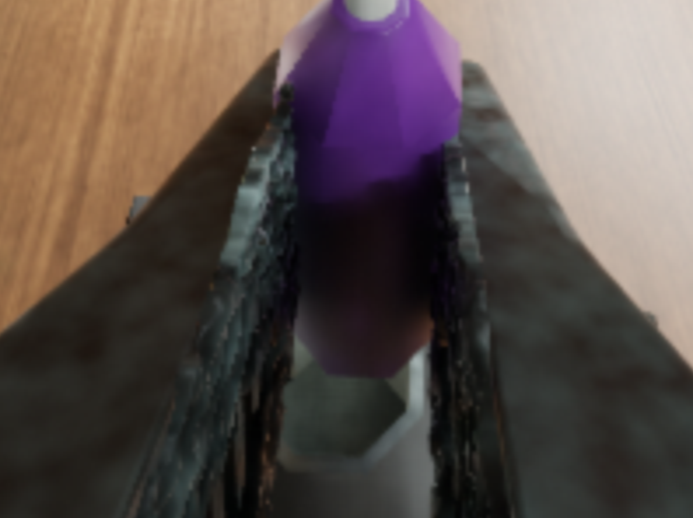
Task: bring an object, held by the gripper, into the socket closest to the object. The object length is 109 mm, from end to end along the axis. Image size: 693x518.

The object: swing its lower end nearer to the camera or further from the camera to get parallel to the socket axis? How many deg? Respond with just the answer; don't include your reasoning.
further, 1°

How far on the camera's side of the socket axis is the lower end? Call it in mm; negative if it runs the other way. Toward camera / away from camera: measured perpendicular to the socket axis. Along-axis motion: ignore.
-1.8
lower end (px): (365, 309)
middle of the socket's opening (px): (335, 369)
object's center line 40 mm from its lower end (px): (370, 53)
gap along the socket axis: 9.3 mm
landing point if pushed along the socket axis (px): (363, 351)
